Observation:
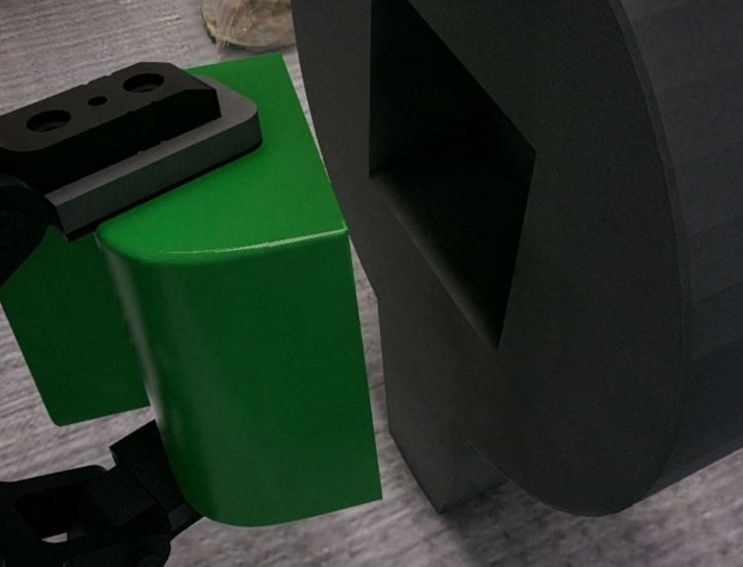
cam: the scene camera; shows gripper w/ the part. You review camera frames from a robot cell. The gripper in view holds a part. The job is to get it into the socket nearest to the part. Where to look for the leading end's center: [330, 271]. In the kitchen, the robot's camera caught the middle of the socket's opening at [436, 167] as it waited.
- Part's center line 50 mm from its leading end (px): [59, 328]
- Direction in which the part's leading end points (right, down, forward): [0.96, -0.21, 0.19]
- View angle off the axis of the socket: 67°
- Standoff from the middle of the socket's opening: 34.7 mm
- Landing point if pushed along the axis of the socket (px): [485, 214]

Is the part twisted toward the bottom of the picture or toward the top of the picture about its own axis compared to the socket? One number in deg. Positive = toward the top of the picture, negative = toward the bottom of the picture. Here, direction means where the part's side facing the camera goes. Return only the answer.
13

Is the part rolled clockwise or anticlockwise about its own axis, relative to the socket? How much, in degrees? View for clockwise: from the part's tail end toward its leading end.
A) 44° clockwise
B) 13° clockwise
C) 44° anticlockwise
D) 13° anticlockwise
D

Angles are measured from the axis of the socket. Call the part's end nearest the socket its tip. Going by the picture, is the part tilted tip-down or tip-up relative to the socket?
tip-down

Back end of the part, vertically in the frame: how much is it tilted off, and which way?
8°, up

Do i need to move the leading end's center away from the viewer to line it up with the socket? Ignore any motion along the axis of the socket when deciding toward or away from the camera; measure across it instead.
Yes

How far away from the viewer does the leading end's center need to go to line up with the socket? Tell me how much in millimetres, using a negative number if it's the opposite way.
16.1

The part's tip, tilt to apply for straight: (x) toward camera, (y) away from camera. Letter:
y

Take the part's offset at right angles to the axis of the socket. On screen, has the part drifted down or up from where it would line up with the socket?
Down

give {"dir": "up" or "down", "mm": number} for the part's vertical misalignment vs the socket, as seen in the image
{"dir": "down", "mm": 12.7}
